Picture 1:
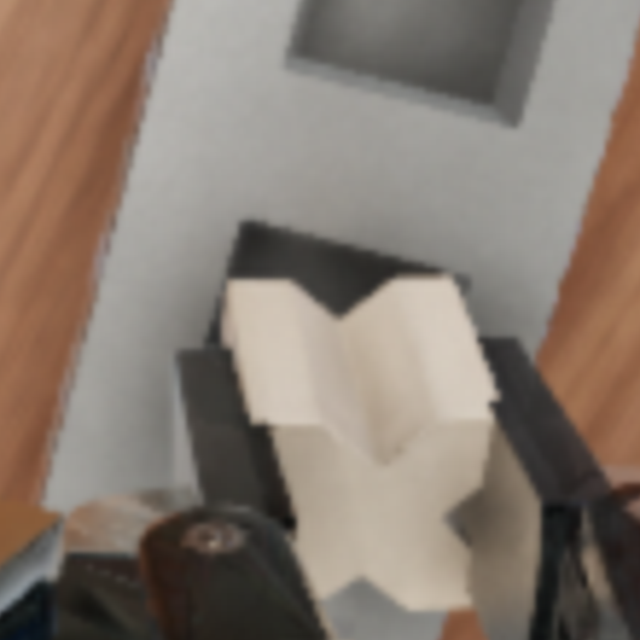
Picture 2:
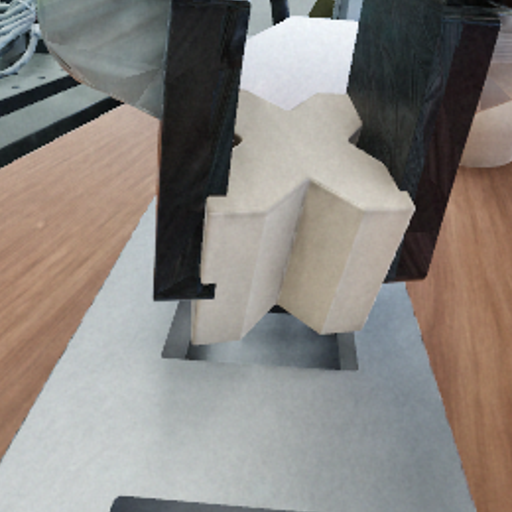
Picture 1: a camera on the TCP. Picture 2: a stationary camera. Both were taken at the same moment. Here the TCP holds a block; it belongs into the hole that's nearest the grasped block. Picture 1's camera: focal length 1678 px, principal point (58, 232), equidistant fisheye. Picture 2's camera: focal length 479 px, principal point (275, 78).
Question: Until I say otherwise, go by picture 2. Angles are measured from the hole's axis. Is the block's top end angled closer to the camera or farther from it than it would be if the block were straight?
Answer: It's angled closer to the camera.
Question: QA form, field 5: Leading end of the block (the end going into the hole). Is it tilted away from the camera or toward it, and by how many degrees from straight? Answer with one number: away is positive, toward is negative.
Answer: 15.4°
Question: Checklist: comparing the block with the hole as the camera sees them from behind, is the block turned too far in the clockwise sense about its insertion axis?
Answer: No
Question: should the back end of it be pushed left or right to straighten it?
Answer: left
